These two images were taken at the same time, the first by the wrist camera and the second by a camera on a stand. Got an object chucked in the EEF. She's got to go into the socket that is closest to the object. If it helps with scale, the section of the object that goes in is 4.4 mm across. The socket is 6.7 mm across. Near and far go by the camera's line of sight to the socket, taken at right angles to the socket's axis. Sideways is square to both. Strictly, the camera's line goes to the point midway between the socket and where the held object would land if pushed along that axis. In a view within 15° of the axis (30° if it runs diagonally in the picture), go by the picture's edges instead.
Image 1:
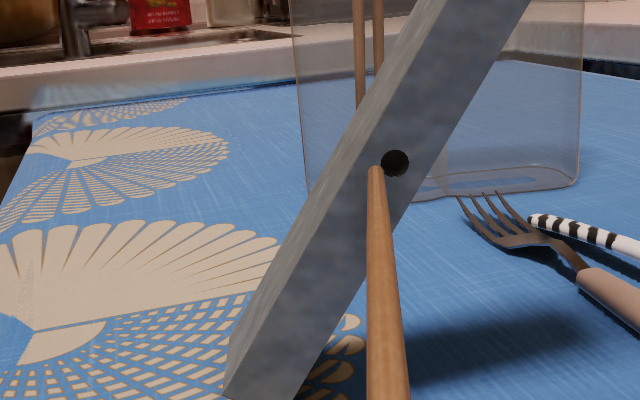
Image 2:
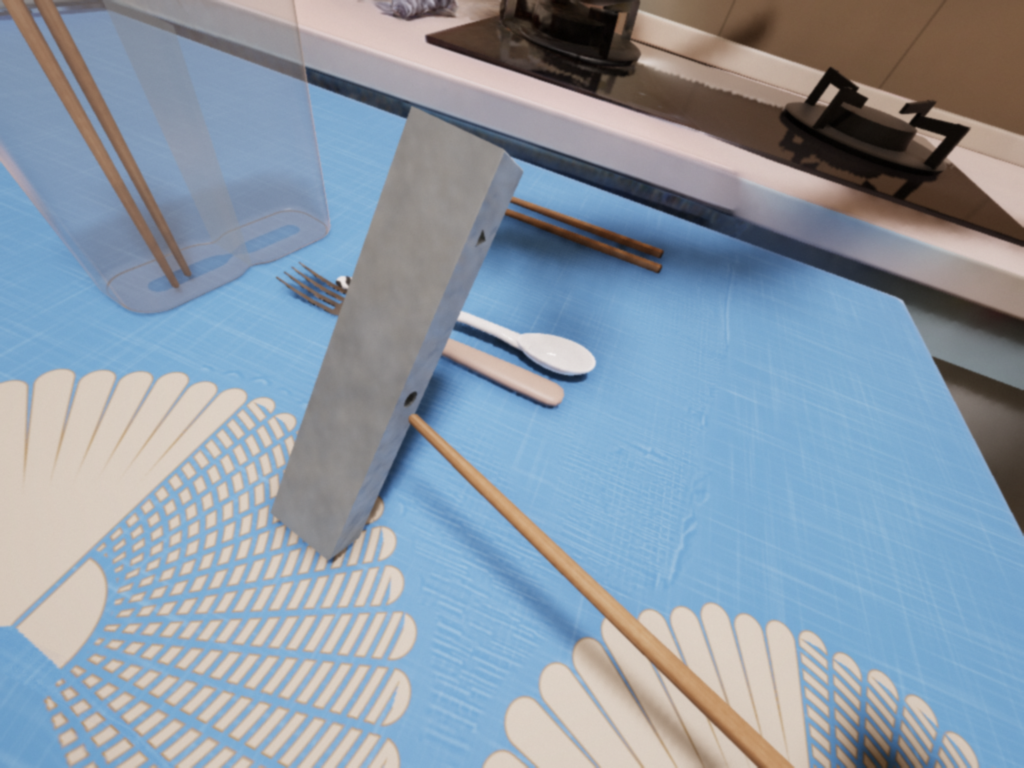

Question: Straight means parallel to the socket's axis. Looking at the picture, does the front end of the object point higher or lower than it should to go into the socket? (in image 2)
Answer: higher

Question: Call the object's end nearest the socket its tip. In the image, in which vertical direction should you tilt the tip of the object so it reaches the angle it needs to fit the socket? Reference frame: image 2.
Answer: Down

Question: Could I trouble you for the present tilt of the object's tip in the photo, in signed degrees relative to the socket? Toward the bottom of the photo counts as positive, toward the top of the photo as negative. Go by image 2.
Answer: -8.9°

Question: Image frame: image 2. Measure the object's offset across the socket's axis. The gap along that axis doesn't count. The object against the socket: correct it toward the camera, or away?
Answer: away

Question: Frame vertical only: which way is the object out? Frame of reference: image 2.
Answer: Toward the bottom
